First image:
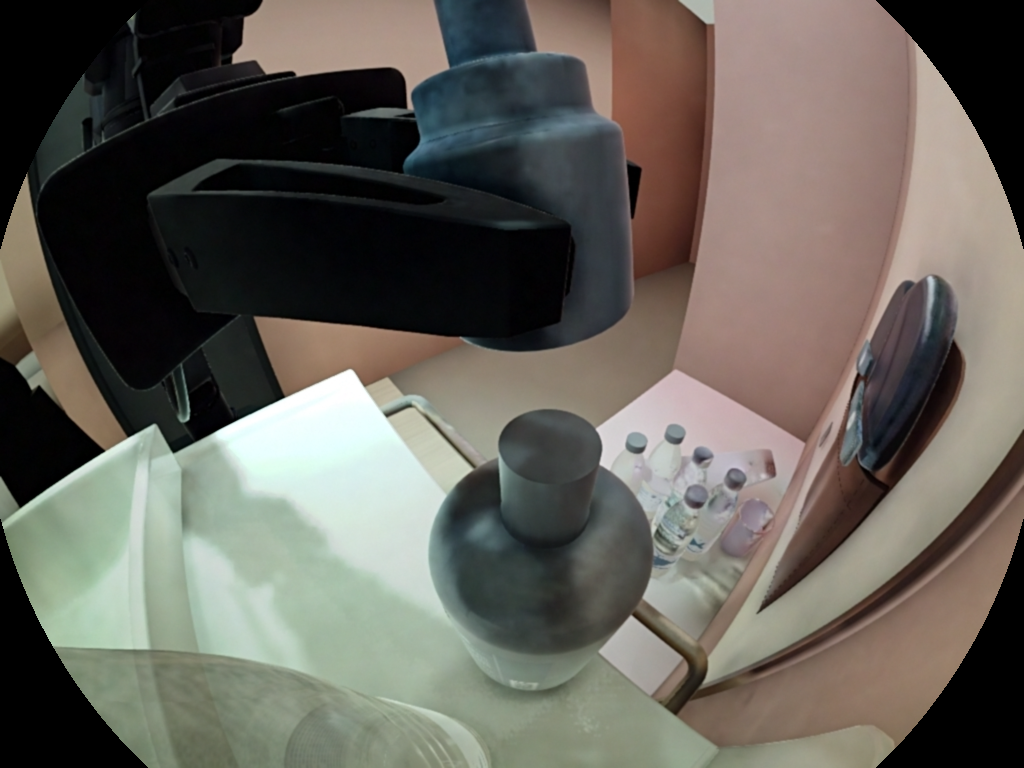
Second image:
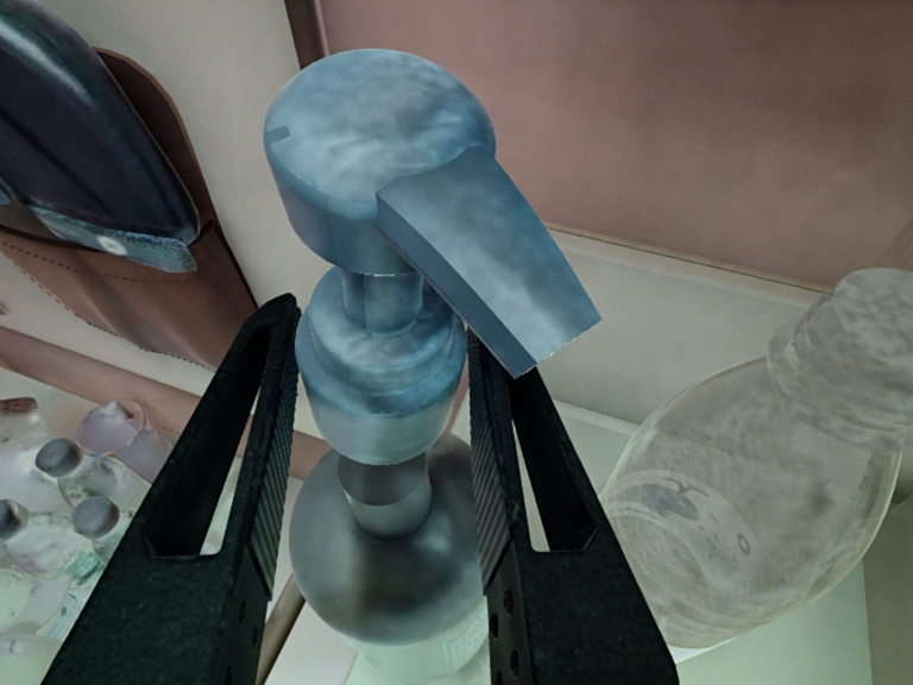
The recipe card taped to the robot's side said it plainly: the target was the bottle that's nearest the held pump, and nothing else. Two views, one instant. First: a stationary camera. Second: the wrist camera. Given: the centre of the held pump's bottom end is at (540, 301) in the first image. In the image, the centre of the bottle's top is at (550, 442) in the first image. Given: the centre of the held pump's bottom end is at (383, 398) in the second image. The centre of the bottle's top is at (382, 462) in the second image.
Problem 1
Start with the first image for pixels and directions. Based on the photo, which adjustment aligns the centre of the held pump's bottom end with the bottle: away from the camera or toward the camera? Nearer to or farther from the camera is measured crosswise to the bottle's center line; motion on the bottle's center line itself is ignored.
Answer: Away
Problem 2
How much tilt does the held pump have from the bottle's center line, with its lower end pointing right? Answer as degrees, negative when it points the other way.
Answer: 9
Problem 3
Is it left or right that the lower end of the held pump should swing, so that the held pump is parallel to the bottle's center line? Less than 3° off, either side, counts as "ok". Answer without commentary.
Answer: Left
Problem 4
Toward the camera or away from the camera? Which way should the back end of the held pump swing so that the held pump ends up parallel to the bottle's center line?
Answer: Away
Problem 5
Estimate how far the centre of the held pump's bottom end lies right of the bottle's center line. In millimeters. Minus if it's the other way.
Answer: -3
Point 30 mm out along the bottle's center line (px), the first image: (558, 321)
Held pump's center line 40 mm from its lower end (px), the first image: (489, 43)
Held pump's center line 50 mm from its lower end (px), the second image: (382, 245)
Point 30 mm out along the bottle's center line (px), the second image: (365, 405)
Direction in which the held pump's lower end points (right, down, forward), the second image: [-0.12, 0.50, 0.86]
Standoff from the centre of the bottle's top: 35 mm
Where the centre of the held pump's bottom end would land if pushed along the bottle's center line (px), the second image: (399, 467)
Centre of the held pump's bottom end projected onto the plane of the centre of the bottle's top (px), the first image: (535, 454)
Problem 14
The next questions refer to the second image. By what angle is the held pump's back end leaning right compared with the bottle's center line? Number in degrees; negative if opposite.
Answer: 5
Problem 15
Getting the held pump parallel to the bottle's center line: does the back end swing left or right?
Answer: Left
